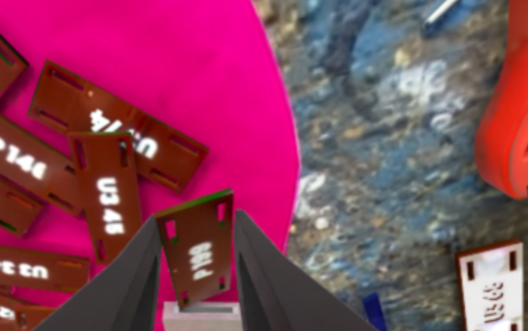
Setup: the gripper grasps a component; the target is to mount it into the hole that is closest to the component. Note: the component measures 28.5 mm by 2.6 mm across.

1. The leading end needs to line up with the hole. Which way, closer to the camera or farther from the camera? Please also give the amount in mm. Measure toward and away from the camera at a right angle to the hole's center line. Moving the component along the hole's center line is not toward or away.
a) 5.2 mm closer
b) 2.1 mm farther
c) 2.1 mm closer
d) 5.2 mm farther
c

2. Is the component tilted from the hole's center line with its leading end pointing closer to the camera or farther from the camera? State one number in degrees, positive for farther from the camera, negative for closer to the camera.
+7.0

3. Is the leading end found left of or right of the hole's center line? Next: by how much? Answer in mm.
0.4 mm left

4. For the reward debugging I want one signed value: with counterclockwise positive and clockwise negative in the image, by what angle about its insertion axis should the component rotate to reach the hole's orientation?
-21.3°

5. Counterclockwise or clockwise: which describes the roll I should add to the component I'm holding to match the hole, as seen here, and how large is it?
Clockwise, 21.3°.

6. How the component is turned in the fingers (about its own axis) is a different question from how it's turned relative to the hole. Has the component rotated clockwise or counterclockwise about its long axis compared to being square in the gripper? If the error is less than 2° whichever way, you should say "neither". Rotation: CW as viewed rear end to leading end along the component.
Counterclockwise
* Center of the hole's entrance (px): (205, 309)
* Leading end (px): (204, 296)
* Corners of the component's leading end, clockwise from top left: (177, 304), (227, 284), (230, 289), (179, 309)
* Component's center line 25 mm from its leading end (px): (201, 275)
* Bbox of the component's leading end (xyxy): [177, 284, 230, 309]
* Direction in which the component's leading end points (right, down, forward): [0.07, 0.73, 0.68]
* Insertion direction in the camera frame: [0.06, 0.81, 0.58]
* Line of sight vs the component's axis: 21.6°
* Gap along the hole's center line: 9.4 mm
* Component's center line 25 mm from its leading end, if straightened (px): (202, 269)
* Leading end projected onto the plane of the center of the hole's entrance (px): (204, 305)
